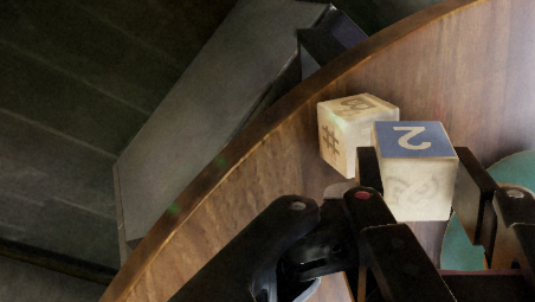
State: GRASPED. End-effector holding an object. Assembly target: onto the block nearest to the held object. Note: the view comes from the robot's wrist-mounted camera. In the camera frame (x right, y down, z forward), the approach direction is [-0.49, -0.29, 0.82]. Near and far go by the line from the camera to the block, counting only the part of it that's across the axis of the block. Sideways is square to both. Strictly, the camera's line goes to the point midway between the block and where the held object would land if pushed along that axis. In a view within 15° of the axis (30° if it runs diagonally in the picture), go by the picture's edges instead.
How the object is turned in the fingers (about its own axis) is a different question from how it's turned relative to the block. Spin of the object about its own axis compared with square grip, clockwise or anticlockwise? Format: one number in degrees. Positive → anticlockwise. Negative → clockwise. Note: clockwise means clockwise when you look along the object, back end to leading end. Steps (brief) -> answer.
Across its leading end, its midline runs from [369, 150] to [437, 149]
Square in the fingers, that would run from [369, 149] to [436, 150]
So it's rolled about 0°
Answer: 0
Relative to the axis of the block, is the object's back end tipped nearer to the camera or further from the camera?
nearer
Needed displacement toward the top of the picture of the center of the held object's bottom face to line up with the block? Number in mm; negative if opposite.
-4.4
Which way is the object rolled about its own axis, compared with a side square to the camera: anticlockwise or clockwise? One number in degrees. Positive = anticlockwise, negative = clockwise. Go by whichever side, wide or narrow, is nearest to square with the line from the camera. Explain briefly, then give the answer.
Across its leading end, its midline runs from [369, 150] to [437, 149]
Square to the camera, that would run from [370, 159] to [436, 140]
So it's rolled about 19° clockwise
Answer: -19
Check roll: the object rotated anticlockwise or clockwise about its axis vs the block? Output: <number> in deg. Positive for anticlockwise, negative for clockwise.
-1
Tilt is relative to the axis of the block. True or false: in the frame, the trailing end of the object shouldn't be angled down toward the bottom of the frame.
True
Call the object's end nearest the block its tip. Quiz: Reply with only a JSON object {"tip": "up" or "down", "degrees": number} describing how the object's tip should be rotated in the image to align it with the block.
{"tip": "down", "degrees": 22}
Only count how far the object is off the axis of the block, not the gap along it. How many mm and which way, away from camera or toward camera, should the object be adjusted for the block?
3.4 mm toward the camera.
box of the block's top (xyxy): [344, 106, 400, 180]
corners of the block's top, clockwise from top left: [344, 120], [400, 106], [400, 164], [347, 180]
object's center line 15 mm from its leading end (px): [409, 169]
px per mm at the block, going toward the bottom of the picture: 2.2
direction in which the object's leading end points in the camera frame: [-0.05, -0.47, 0.88]
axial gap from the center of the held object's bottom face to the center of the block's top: 15.6 mm
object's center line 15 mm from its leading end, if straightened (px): [425, 162]
